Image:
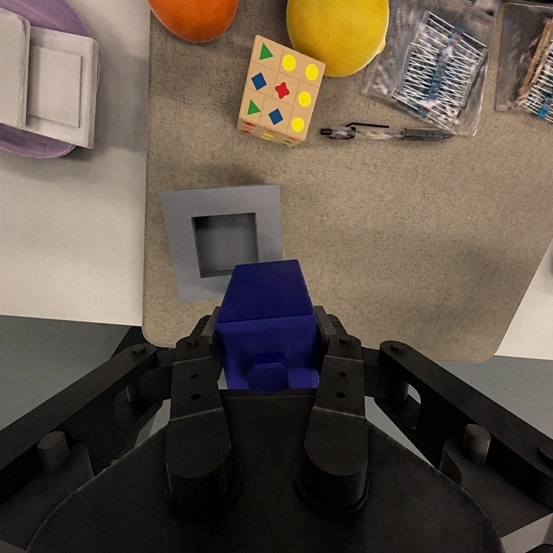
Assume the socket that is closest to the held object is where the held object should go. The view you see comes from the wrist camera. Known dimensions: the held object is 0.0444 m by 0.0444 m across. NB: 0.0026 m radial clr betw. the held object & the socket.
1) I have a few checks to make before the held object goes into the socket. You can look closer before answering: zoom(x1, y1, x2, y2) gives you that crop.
zoom(130, 170, 460, 500)
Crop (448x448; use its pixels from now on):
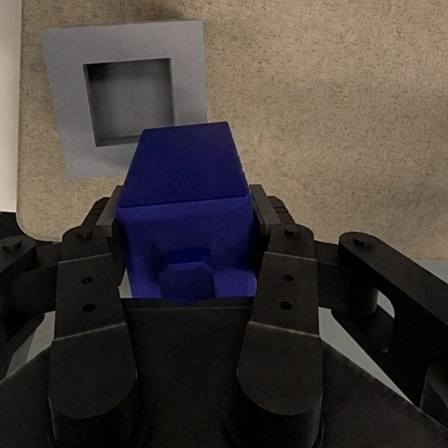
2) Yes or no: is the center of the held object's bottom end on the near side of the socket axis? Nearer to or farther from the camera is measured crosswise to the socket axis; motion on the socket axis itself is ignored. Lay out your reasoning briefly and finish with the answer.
Leading end at (189, 164), socket at (132, 103)
Gap along the axis ≈ 34.7 mm
Pushed straight in, it lands at (181, 142)
Its miss has a component of 48.6 px to the far side
Scale that way ≈ 1.59 px/mm
Offset = 48.6 / 1.59 = 30.6 mm
=> no
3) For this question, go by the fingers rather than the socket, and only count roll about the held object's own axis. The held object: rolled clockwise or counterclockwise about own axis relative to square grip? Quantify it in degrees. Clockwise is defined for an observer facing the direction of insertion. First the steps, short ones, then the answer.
Across its leading end, its midline runs from (148, 167) to (231, 160)
Square in the fingers, that would run from (147, 164) to (231, 163)
So it's rolled about 6° counterclockwise
=> counterclockwise, 6 deg
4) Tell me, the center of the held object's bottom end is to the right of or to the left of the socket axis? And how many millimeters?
right, 23.9 mm
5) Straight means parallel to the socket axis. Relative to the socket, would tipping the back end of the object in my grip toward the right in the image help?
Yes
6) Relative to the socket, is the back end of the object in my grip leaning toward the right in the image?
No
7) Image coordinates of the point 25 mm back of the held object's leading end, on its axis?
(189, 185)
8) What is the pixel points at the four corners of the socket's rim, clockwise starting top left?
(82, 63), (171, 57), (177, 138), (95, 147)
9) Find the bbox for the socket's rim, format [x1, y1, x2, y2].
[82, 57, 177, 147]
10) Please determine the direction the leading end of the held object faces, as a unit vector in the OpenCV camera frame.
[-0.02, -0.36, 0.93]
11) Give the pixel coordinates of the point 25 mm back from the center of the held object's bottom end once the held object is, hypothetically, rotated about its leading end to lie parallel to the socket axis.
(197, 184)
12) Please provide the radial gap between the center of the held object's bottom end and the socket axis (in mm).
38.8 mm
